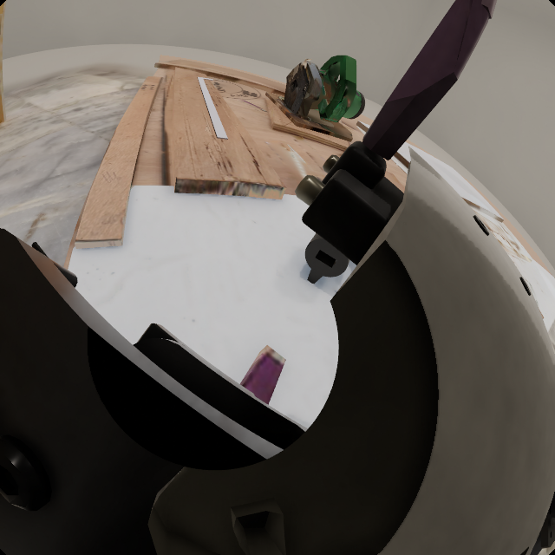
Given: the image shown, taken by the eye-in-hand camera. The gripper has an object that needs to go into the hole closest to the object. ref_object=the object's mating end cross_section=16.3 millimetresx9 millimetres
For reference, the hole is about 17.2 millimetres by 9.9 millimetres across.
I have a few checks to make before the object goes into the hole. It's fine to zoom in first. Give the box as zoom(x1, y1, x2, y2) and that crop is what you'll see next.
zoom(220, 190, 440, 410)
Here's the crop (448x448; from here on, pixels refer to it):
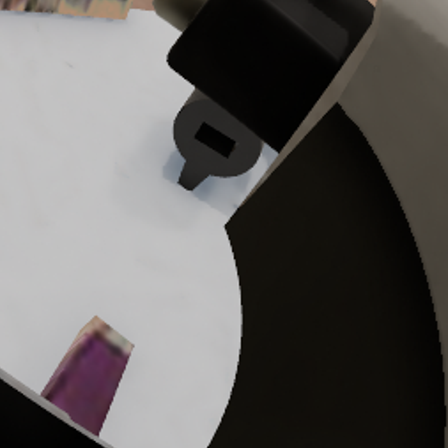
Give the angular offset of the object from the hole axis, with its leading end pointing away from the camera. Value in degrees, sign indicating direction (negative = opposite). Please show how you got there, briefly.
If it were straight, the object would be seen about 61° from end-on
It's seen about 49° from end-on
Its tail end leans 61 - 49 = 12° towards the camera, so its leading end points away from the camera
So: +12
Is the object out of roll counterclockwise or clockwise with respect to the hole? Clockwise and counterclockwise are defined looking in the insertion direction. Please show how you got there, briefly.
Across its leading end, its midline runs from [87, 322] to [126, 350]
Matched to the hole, that would run from [86, 324] to [128, 348]
So it's rolled about 8° clockwise
So: Clockwise
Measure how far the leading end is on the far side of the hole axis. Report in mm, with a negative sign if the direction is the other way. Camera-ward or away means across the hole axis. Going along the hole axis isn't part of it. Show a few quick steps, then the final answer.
Leading end at [107, 336], hole at [215, 140]
Gap along the axis ≈ 106.9 mm
Pushed straight in, it lands at [218, 135]
Its miss has a component of 5.9 px towards the camera
Scale that way ≈ 1.91 px/mm
Offset = 5.9 / 1.91 = 3.1 mm
So: -3.1
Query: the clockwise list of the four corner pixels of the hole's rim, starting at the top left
[203, 121], [238, 143], [227, 158], [193, 137]
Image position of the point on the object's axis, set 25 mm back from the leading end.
[74, 401]
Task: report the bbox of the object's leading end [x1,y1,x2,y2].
[80, 314, 135, 356]
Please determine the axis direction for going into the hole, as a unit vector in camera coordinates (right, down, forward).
[0.42, -0.59, 0.69]
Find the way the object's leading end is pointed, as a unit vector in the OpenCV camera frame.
[0.32, -0.46, 0.83]
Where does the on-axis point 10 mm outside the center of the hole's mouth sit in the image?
[208, 153]
